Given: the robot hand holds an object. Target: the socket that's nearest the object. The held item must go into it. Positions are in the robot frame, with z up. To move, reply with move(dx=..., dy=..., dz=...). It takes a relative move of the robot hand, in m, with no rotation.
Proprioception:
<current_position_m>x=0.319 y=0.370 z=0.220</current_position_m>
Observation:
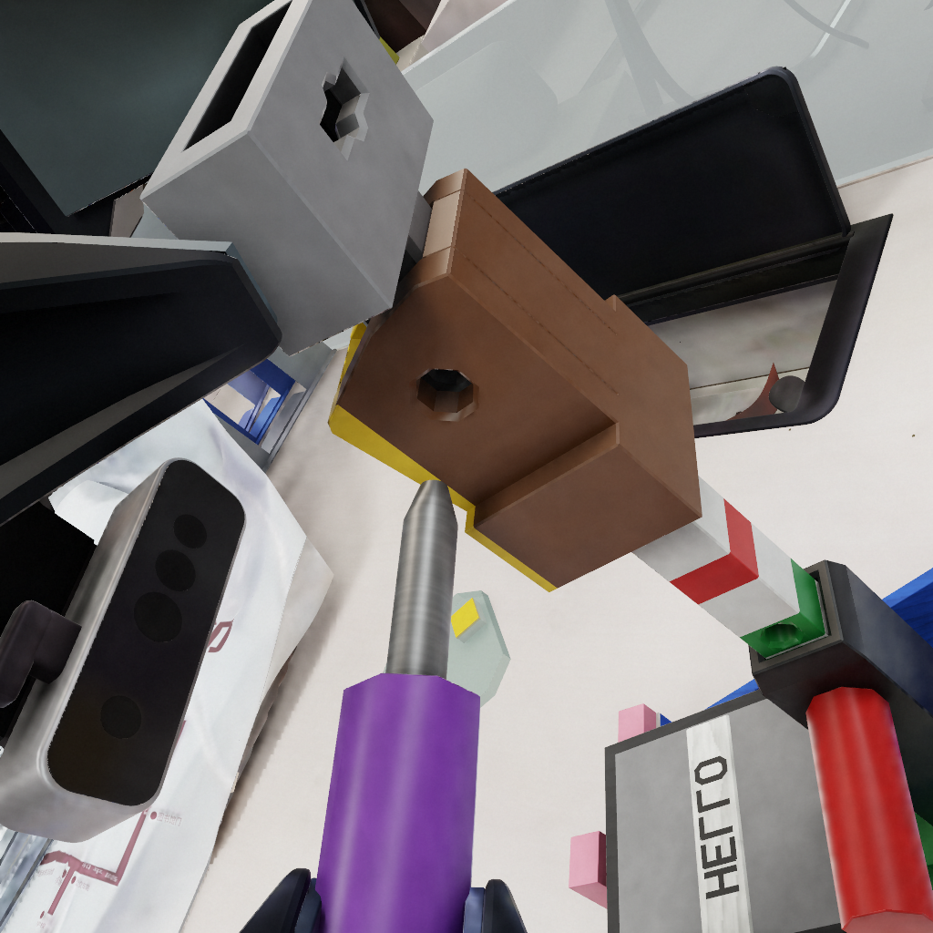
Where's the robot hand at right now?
x=0.319 y=0.370 z=0.220
